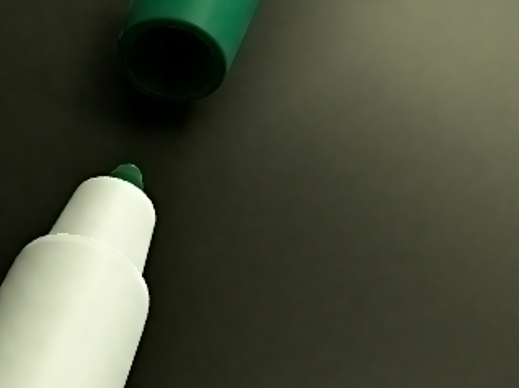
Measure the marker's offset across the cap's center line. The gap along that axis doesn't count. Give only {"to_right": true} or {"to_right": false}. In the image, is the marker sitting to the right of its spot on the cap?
{"to_right": true}
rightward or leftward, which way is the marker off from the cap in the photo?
rightward
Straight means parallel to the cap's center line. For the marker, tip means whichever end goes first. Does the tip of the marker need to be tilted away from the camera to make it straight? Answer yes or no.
no
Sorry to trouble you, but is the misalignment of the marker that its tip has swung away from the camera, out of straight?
Yes
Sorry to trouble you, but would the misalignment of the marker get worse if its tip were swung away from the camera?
Yes
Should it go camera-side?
Yes.
